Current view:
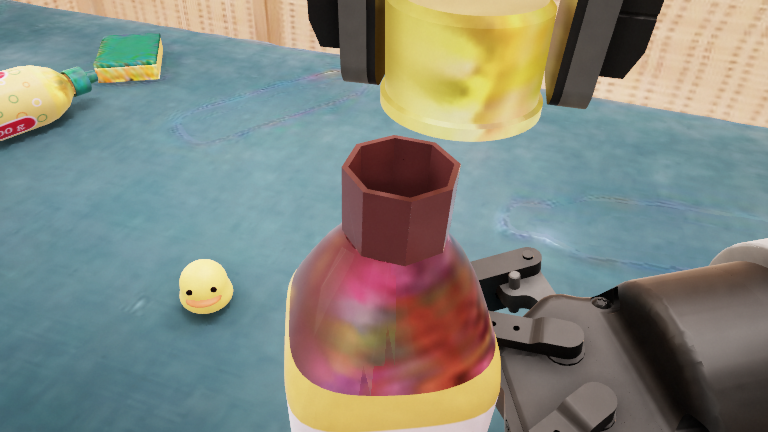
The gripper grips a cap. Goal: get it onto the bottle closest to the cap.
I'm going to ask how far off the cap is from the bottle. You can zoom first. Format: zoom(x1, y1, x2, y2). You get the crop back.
zoom(260, 0, 650, 390)
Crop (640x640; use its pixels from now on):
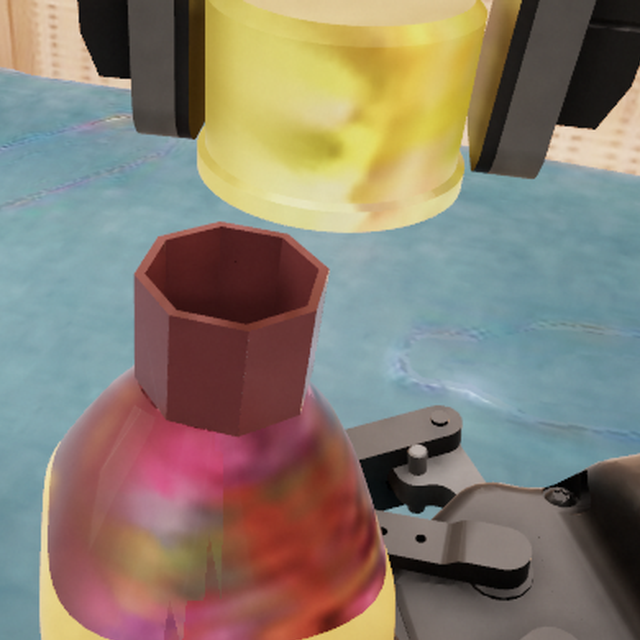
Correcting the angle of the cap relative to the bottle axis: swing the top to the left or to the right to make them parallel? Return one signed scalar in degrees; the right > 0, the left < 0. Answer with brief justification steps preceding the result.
Bottom at [326, 170]
20 mm back along its center line: [347, 8]
If it were straight, that would be at [350, 8]
The difference has a component of 3.5 px to the left
At about 8.92 px/mm, that's 3.5 / 8.92 = 0.4 mm
Its top leans asin(0.4 / 20) = 1° that way, so its bottom points to the right
So: 1
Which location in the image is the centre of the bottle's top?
[233, 271]
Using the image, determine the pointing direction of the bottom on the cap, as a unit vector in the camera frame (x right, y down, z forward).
[-0.02, 0.78, 0.63]
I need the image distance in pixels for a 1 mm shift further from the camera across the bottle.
3.9
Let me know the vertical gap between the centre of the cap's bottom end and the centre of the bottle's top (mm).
16.5 mm
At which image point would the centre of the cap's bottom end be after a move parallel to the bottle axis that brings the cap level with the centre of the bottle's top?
[311, 278]
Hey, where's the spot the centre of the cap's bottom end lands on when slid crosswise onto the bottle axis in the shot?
[241, 163]
